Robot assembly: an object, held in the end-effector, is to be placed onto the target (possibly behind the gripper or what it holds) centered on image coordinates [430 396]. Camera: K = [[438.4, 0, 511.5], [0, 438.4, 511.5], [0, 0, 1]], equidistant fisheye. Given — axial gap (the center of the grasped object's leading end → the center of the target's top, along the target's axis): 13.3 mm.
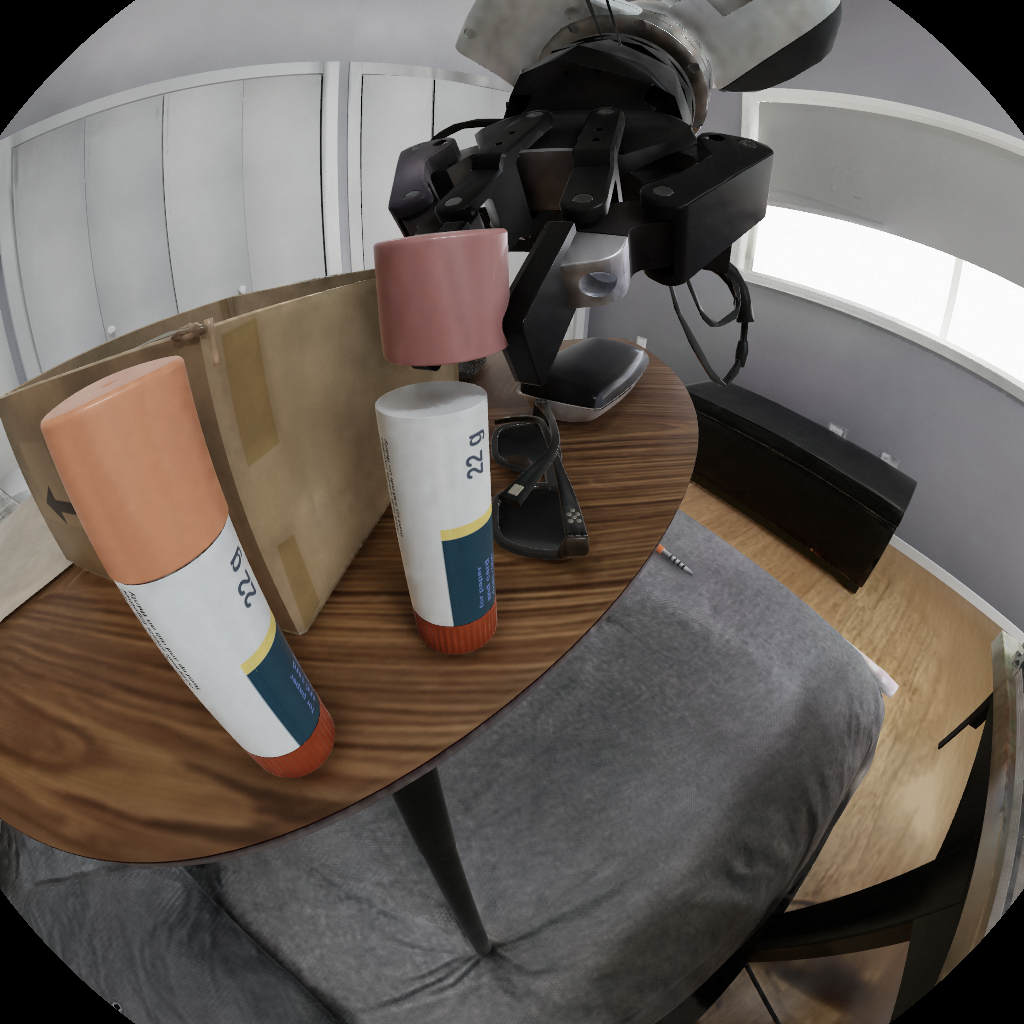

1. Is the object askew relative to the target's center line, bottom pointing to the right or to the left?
right

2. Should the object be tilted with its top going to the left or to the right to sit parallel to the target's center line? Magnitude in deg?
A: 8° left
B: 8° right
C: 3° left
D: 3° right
D

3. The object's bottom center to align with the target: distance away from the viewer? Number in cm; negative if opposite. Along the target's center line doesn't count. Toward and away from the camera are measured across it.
0.57

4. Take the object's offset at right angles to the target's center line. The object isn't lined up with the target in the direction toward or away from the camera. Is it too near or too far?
Too near

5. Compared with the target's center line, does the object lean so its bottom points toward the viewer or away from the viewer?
away

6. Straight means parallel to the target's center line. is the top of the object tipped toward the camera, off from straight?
yes

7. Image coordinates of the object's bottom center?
[447, 345]

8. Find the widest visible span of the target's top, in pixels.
113 px

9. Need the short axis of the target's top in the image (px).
35 px

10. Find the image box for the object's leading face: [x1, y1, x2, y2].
[384, 329, 511, 366]

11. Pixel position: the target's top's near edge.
[430, 417]

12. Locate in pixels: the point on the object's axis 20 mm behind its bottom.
[437, 254]

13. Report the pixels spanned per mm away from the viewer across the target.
1.3

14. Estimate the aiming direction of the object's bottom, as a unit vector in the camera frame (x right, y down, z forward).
[0.05, 0.79, 0.61]

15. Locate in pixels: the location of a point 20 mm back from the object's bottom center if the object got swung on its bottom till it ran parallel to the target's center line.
[442, 254]

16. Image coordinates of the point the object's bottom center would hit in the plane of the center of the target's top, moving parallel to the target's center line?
[451, 402]
